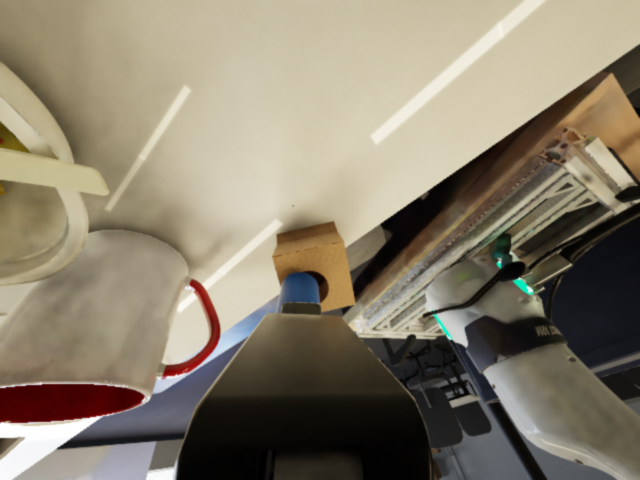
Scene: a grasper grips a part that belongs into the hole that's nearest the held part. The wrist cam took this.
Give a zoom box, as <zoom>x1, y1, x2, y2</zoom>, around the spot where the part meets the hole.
<zoom>260, 240, 360, 340</zoom>
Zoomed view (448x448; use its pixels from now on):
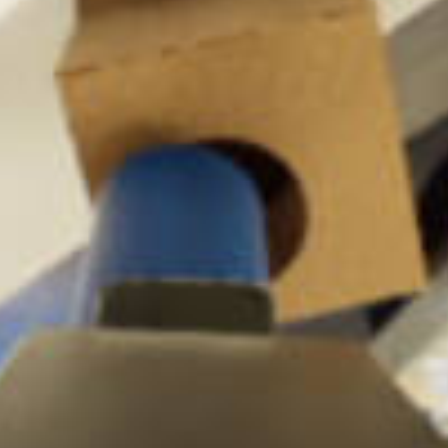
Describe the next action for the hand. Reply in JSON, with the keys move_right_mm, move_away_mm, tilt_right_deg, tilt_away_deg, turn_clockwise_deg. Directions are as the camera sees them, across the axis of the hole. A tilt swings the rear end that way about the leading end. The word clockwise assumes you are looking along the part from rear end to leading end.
{"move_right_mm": 7.8, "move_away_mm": 0.8, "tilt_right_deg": 1, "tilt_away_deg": -4, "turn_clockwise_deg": 0}
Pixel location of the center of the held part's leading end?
[178, 218]
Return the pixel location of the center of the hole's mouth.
[222, 219]
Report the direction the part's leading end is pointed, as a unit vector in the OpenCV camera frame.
[-0.05, -0.32, 0.95]
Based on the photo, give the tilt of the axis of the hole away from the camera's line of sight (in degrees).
27°
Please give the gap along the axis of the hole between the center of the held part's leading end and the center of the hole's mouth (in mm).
1 mm
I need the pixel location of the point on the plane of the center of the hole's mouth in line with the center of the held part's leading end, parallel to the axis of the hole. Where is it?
[178, 216]
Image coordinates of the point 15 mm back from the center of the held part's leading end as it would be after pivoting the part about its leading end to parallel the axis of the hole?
[177, 261]
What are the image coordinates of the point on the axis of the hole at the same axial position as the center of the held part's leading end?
[222, 221]
